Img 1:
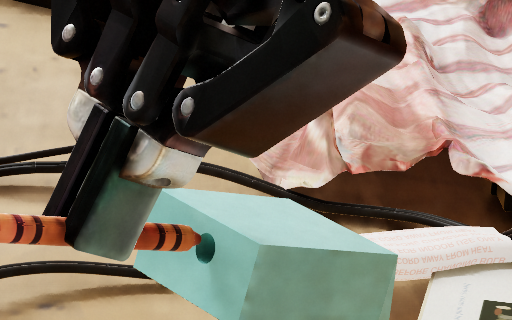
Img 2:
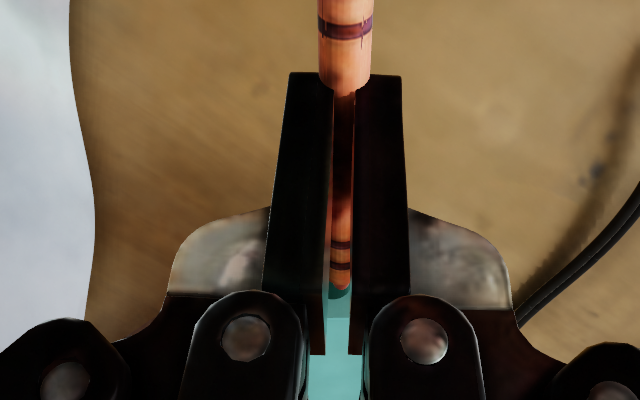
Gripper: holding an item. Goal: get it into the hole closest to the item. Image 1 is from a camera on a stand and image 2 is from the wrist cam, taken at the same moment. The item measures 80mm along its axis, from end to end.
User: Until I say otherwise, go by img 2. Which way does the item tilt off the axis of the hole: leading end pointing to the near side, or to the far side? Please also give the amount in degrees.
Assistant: 1° to the far side

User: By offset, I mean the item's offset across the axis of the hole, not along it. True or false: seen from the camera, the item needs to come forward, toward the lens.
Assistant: False

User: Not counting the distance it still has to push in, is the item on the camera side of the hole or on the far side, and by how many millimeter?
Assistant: On the camera side, 1.8 mm.

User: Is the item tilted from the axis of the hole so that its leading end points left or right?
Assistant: right

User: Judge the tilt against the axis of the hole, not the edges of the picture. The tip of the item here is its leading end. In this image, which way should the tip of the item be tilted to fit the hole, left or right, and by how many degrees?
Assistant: Left, 3 degrees
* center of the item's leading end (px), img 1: (198, 239)
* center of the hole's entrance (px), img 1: (205, 248)
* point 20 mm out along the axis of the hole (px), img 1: (152, 244)
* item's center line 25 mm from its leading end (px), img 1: (135, 235)
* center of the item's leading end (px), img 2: (341, 284)
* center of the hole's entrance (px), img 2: (331, 282)
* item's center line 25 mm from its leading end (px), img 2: (342, 205)
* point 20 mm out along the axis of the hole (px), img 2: (337, 221)
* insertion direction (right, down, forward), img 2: [-0.04, 0.70, 0.72]
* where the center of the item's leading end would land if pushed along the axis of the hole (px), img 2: (340, 289)
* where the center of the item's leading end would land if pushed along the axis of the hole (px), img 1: (203, 239)

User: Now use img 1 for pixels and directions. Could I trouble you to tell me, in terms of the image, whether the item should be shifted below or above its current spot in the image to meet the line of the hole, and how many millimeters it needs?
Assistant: Below, 2.6 mm

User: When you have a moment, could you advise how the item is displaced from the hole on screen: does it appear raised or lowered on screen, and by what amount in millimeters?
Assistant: Raised, 2.6 mm
